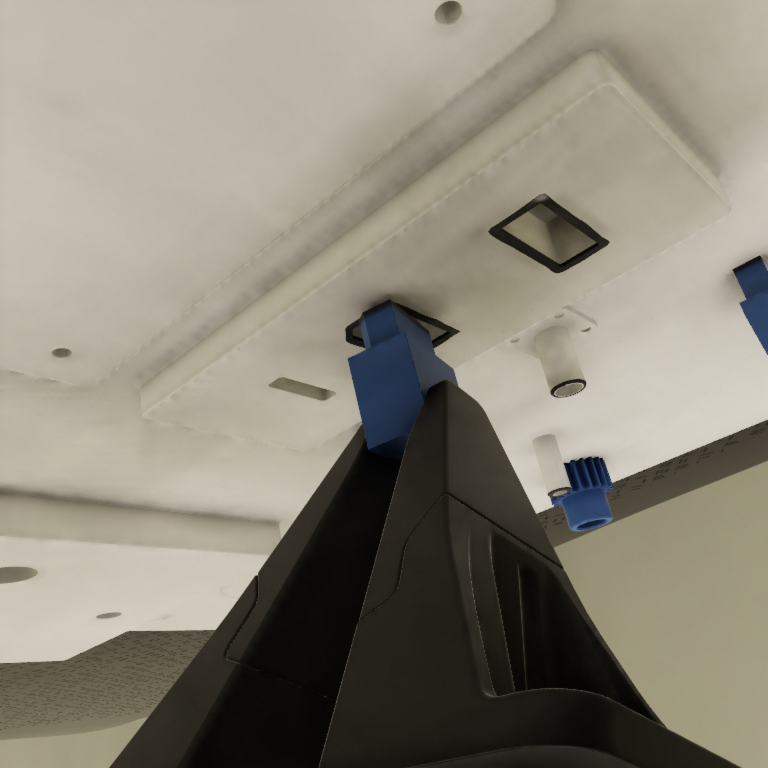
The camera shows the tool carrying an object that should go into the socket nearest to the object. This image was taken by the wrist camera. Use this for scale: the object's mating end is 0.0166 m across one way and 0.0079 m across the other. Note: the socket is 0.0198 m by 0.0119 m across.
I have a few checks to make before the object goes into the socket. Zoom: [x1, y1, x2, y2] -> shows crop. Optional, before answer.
[270, 210, 490, 430]
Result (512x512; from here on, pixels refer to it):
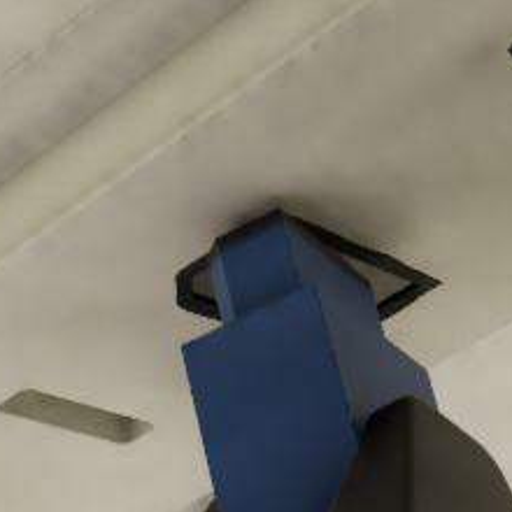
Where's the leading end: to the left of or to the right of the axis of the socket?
Left
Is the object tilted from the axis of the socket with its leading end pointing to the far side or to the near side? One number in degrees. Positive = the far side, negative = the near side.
0
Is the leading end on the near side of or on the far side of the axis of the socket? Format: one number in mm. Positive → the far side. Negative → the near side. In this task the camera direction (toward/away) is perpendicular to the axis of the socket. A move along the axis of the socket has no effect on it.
-7.9
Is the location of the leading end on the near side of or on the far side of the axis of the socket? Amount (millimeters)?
7.9 mm to the near side
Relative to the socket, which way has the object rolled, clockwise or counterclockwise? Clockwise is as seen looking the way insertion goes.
Clockwise
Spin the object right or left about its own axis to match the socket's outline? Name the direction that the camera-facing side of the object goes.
Left
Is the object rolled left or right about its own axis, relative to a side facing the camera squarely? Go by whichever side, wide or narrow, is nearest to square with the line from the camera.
Left
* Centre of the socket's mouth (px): (299, 288)
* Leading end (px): (285, 266)
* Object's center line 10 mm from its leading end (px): (312, 371)
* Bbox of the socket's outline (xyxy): [171, 223, 421, 345]
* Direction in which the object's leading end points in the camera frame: [-0.22, -0.87, 0.44]
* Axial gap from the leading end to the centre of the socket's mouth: 2.0 mm
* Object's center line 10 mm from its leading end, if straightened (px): (309, 372)
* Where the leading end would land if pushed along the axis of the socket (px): (280, 245)
